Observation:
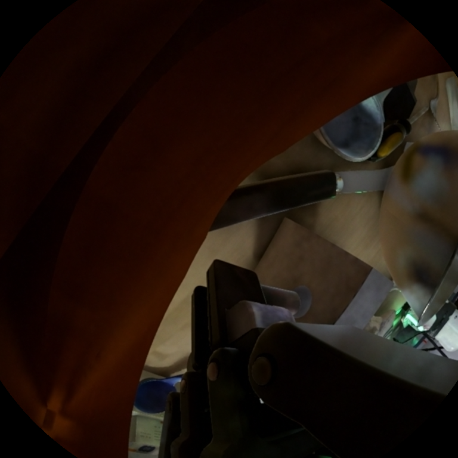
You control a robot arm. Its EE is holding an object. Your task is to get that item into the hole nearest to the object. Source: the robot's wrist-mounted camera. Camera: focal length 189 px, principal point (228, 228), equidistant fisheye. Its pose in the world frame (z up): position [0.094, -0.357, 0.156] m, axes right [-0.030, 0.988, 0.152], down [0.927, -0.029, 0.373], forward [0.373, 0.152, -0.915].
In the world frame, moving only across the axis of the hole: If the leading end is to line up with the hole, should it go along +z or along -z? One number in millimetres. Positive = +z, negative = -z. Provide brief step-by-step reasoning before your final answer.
Move toward the bottom of the picture ≈ -2.2 mm, along [0.75, -0.38, 0.54]
Move to the far side ≈ 1.0 mm, along [0.48, -0.24, -0.84]
z: -2.2 × 0.54 + 1.0 × -0.84 = -2.0 mm
Final answer: -2.0

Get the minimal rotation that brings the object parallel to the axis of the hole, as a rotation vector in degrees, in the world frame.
[7, -3, -1]

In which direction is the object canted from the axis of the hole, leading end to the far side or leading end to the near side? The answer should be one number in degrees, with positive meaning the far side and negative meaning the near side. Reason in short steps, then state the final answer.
If it were straight, the object would be seen about 47° from end-on
It's seen about 41° from end-on
Its back end leans 47 - 41 = 6° to the near side, so its leading end points to the far side
Final answer: 6

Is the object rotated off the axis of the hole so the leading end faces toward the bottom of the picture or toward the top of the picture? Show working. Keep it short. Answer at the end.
Leading end at (291, 303)
10 mm back along its center line: (279, 302)
If it were straight, that would be at (278, 300)
The difference has a component of 1.5 px toward the bottom of the picture
At about 1.84 px/mm, that's 1.5 / 1.84 = 0.8 mm
Its back end leans asin(0.8 / 10) = 5° that way, so its leading end points toward the top of the picture
Final answer: Up

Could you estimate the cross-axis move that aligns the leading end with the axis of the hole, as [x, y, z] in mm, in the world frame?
[-1.2, 0.6, -2.0]

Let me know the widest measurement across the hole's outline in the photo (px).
33

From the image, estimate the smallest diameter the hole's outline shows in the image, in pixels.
23

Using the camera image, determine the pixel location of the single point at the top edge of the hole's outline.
(303, 285)

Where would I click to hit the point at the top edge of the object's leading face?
(294, 291)

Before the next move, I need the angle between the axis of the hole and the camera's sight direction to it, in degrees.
45

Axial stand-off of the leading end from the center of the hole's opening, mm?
6.3 mm

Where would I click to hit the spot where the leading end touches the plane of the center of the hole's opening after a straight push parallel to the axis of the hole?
(298, 305)

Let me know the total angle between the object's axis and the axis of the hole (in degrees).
8
